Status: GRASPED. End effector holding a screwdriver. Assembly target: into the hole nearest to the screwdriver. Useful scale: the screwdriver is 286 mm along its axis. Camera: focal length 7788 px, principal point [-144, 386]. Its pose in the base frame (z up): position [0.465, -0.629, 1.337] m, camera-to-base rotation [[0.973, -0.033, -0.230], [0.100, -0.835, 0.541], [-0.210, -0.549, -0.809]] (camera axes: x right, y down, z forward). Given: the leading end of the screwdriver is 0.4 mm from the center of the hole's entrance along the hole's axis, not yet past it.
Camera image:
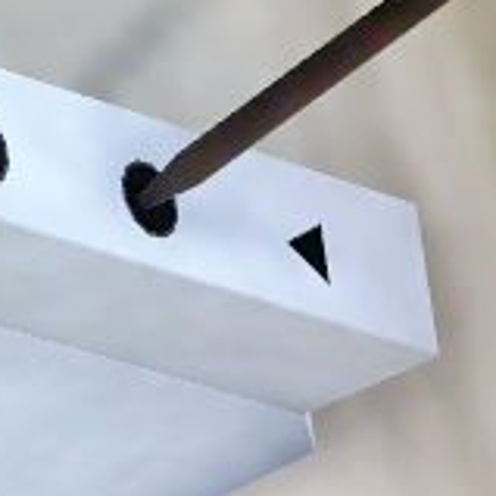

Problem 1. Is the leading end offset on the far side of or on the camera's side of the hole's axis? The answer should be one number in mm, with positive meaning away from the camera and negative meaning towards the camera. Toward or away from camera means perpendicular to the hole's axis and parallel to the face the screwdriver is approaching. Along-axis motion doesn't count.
-3.4
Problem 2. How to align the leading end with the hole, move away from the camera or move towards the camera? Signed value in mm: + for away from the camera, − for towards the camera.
3.4
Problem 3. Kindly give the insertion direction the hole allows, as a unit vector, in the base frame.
[-0.85, -0.02, -0.53]
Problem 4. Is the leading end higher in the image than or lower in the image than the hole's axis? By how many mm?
0.2 mm lower
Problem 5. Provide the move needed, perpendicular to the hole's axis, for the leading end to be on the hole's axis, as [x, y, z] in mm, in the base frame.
[1.2, 2.5, -1.9]
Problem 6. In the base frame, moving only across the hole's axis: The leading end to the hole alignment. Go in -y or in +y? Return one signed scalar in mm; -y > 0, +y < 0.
-2.5
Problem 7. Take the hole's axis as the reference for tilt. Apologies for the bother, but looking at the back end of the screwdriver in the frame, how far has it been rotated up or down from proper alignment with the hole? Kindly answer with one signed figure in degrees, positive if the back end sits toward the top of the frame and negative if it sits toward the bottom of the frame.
+10°
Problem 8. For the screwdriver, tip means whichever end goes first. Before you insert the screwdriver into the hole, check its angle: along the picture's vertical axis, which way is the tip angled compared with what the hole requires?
Down
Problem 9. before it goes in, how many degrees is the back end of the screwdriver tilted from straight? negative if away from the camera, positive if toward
-7°
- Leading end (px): [138, 206]
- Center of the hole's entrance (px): [149, 199]
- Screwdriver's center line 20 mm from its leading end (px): [253, 121]
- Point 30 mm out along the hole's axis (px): [329, 113]
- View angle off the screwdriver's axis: 62 deg
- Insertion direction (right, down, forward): [-0.71, 0.34, 0.61]
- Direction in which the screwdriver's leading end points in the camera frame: [-0.69, 0.51, 0.51]
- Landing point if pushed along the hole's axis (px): [136, 207]
